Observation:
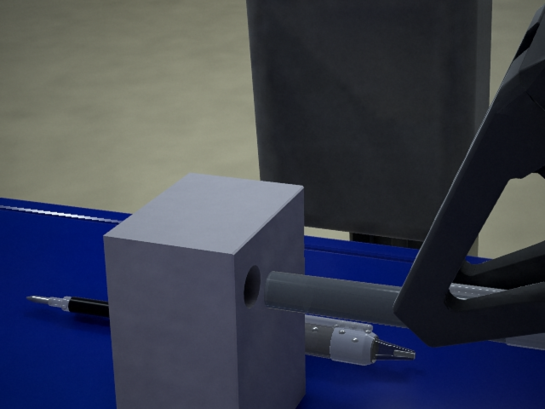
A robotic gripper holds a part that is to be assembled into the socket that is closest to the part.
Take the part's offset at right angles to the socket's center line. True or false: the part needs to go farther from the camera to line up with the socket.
False

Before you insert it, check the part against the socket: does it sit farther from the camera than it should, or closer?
Farther
